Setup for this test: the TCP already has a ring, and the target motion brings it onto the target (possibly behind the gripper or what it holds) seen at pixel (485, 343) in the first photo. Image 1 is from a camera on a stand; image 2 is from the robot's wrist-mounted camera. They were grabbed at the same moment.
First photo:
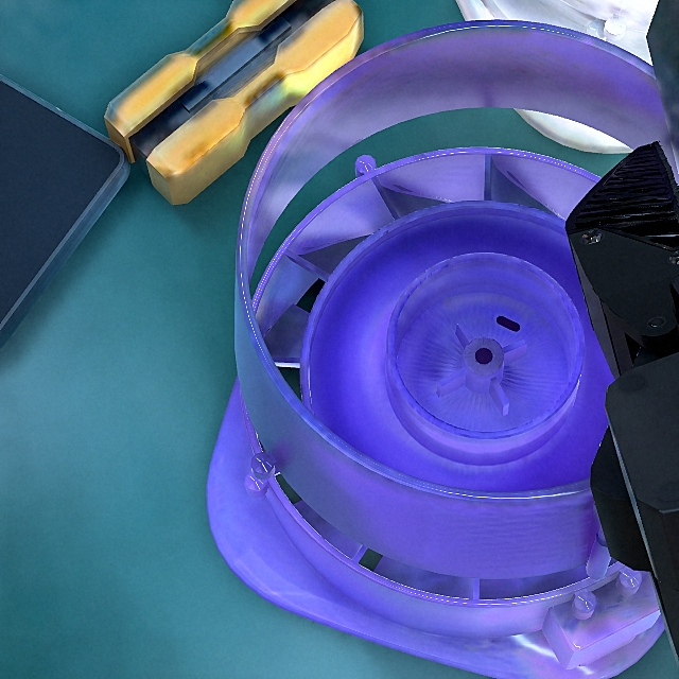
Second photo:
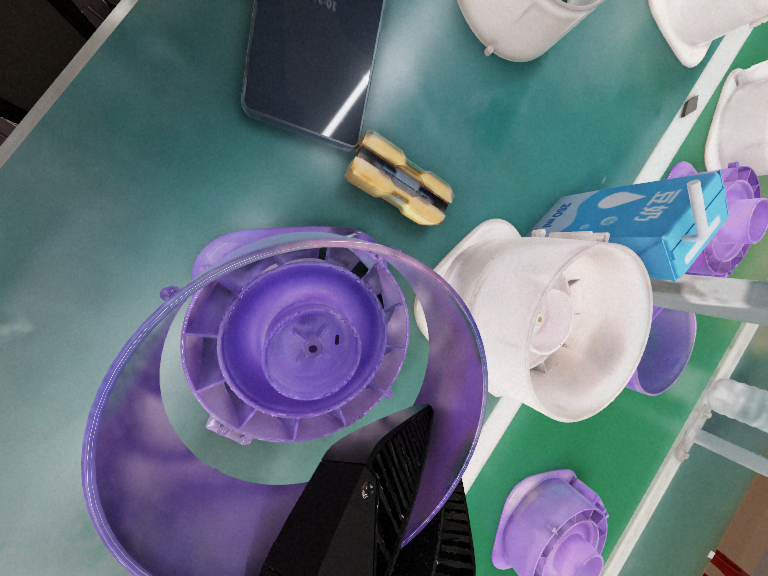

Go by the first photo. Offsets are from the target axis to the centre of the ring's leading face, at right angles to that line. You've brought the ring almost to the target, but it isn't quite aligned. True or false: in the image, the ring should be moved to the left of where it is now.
True
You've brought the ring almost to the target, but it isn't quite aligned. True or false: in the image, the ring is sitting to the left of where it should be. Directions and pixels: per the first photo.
False
